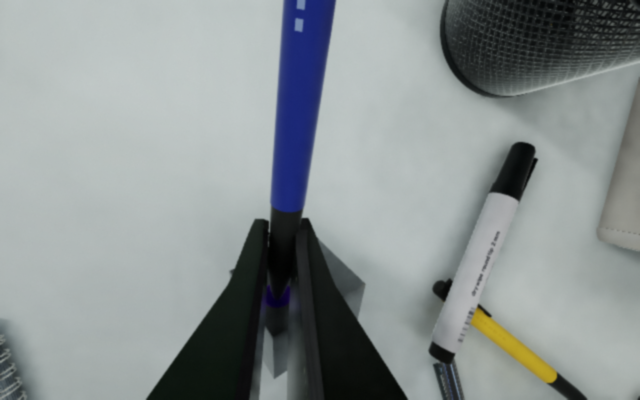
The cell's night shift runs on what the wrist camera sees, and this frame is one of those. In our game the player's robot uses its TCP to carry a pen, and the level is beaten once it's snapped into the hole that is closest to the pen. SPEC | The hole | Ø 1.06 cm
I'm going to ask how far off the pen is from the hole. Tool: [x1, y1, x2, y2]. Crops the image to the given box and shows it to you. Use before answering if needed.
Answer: [230, 240, 340, 350]
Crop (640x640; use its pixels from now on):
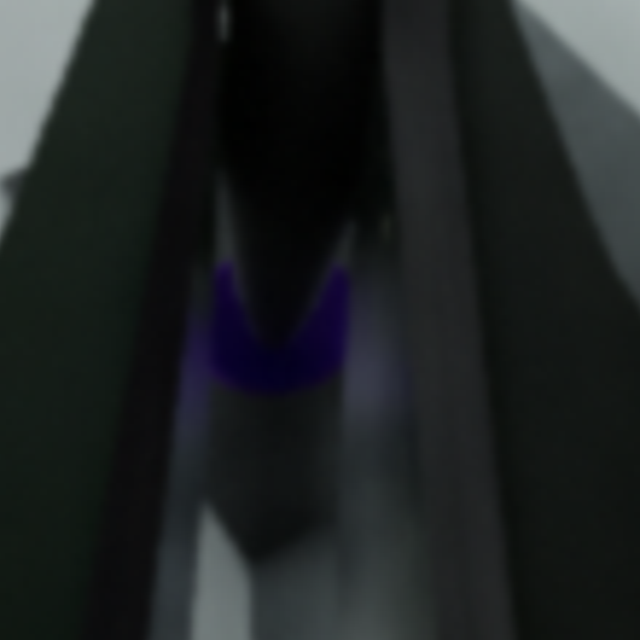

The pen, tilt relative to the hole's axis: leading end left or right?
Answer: Left

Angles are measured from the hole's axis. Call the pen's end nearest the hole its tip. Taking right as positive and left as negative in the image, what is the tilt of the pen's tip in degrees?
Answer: -5°

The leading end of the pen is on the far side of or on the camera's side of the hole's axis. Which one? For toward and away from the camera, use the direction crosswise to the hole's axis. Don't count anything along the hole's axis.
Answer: Camera's side

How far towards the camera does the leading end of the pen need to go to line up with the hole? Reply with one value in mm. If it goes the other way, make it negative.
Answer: -1.6

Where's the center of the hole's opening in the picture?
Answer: [277, 318]

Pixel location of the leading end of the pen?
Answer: [275, 331]

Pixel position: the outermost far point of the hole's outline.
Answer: [276, 253]

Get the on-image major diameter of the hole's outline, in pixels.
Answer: 166

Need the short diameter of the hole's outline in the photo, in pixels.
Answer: 134

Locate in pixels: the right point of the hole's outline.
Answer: [360, 313]

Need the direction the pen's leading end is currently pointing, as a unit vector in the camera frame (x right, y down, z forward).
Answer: [-0.15, 0.82, 0.55]

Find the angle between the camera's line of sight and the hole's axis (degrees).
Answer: 38

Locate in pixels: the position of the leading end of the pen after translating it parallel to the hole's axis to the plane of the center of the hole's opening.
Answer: [275, 338]

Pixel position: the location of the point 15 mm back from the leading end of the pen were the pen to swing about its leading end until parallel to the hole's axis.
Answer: [272, 167]
